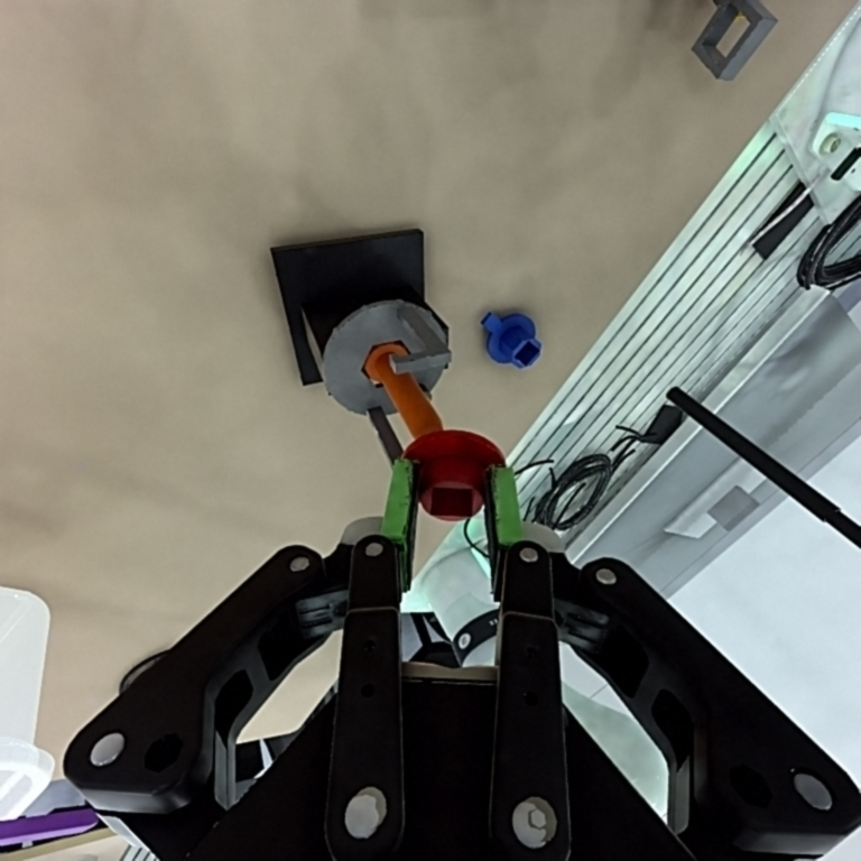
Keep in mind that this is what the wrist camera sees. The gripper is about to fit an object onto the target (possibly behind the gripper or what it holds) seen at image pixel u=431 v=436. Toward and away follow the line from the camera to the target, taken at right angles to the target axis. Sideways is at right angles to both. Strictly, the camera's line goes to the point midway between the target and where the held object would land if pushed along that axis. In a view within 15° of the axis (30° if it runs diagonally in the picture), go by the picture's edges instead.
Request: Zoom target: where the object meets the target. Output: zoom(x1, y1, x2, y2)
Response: zoom(350, 360, 540, 550)
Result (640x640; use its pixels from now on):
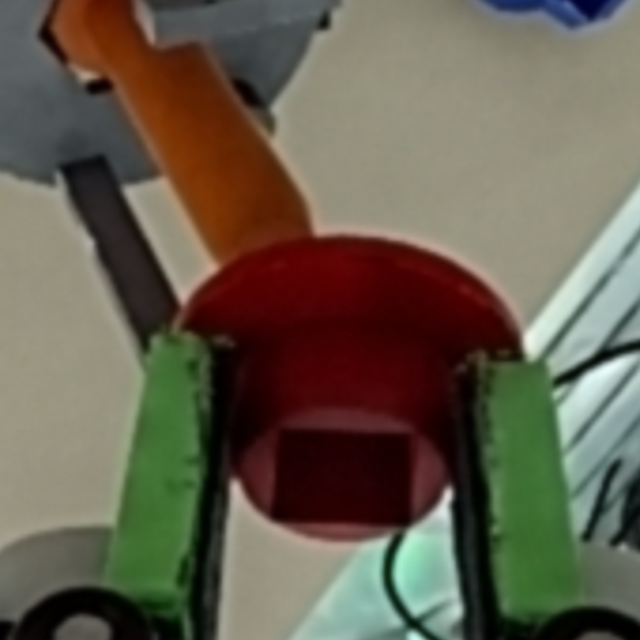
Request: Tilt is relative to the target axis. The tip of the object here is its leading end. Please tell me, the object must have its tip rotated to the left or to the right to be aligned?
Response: To the left.
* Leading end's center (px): (345, 367)
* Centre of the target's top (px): (274, 256)
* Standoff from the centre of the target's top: 20.7 mm
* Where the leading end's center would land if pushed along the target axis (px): (276, 254)
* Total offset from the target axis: 0.3 mm
